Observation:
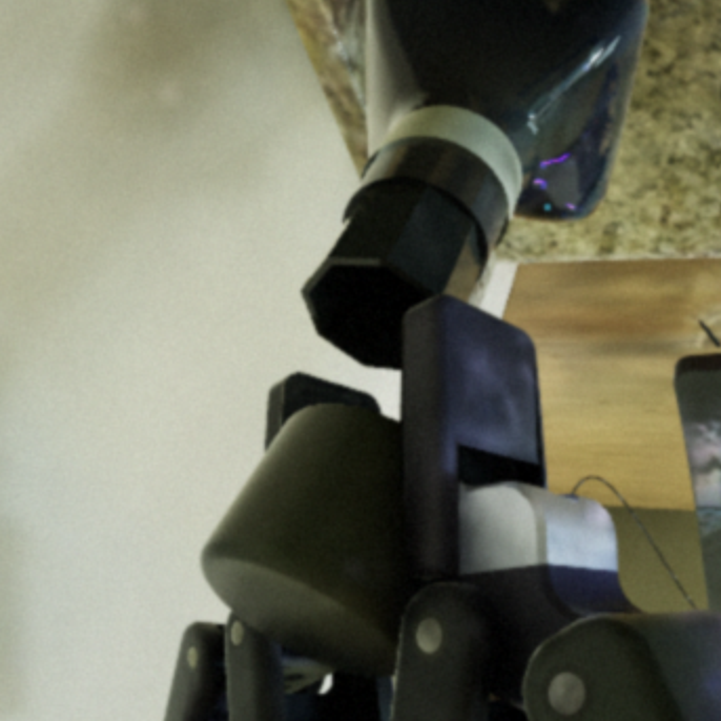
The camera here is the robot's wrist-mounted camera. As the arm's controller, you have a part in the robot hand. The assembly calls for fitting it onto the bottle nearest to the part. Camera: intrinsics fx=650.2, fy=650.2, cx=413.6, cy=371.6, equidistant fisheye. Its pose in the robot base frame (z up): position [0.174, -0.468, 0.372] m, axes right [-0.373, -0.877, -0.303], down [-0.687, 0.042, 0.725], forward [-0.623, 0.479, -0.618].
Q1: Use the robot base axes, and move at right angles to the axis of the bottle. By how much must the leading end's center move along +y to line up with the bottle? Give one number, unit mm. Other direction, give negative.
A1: 4
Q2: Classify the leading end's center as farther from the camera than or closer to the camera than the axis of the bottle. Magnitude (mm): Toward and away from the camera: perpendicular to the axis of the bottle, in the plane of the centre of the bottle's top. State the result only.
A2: farther, 6 mm
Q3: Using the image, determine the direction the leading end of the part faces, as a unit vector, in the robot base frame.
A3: [-0.10, -0.03, -0.99]
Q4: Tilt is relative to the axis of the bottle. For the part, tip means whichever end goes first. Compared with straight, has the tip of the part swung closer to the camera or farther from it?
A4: farther
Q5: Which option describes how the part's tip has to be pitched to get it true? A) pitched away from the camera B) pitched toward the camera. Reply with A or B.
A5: B
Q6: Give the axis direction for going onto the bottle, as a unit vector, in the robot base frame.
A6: [0.00, 0.00, -1.00]
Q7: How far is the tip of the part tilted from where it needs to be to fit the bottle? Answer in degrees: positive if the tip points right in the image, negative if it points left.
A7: +5°
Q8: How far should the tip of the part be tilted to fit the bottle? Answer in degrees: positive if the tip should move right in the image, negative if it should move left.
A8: -5°
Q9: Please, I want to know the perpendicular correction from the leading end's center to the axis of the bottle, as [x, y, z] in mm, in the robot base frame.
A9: [11.8, 4.1, 0.0]
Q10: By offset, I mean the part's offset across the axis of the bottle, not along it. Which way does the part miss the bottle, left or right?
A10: right
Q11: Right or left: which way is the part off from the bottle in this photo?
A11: It's off to the right.
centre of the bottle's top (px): (374, 317)
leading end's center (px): (375, 479)
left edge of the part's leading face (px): (283, 429)
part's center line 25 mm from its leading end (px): (301, 618)
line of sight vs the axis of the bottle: 49°
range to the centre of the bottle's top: 10.8 cm
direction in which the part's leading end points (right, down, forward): [0.36, -0.65, 0.67]
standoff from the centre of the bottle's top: 24 mm
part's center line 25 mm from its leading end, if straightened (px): (314, 628)
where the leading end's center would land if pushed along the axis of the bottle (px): (422, 366)
